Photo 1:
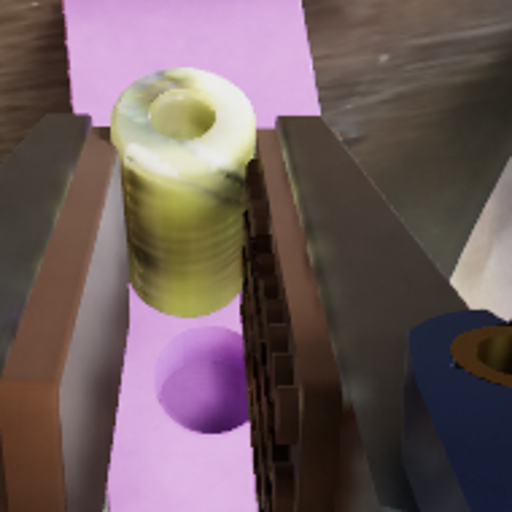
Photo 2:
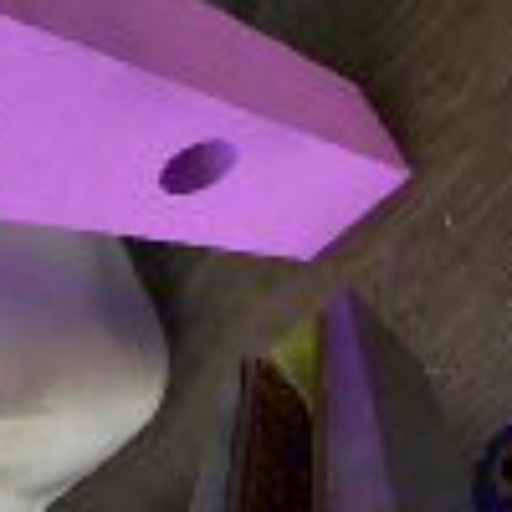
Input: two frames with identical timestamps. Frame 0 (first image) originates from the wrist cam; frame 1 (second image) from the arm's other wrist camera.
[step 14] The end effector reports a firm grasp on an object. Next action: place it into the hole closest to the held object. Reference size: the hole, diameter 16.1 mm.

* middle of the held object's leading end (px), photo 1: [187, 271]
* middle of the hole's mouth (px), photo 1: [210, 378]
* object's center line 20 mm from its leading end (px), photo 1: [184, 137]
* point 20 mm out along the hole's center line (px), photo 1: [213, 323]
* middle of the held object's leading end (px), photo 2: [300, 328]
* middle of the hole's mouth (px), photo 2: [199, 168]
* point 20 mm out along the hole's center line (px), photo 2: [245, 253]
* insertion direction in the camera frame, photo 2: [-0.47, -0.83, 0.29]
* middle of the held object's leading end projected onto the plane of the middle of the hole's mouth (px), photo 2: [206, 155]
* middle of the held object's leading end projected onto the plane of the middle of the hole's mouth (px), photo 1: [187, 390]
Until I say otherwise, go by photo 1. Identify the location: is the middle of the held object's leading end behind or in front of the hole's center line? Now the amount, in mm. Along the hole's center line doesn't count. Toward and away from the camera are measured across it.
in front, 1.9 mm
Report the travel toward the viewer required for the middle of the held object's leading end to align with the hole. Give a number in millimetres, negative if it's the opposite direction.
-1.9
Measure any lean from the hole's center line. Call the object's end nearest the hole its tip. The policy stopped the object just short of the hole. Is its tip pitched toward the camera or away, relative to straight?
Its tip is pitched toward the camera.
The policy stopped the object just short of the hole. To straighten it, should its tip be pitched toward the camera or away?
Its tip should be pitched away from the camera.
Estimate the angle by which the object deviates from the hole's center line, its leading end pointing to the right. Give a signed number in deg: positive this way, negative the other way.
1.2
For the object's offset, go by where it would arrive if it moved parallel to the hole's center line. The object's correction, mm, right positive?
3.2 mm
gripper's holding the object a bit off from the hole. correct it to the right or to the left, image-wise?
to the right
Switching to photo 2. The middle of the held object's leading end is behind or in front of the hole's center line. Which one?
in front
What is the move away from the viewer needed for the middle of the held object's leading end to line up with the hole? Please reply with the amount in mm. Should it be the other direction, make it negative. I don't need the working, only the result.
2.9
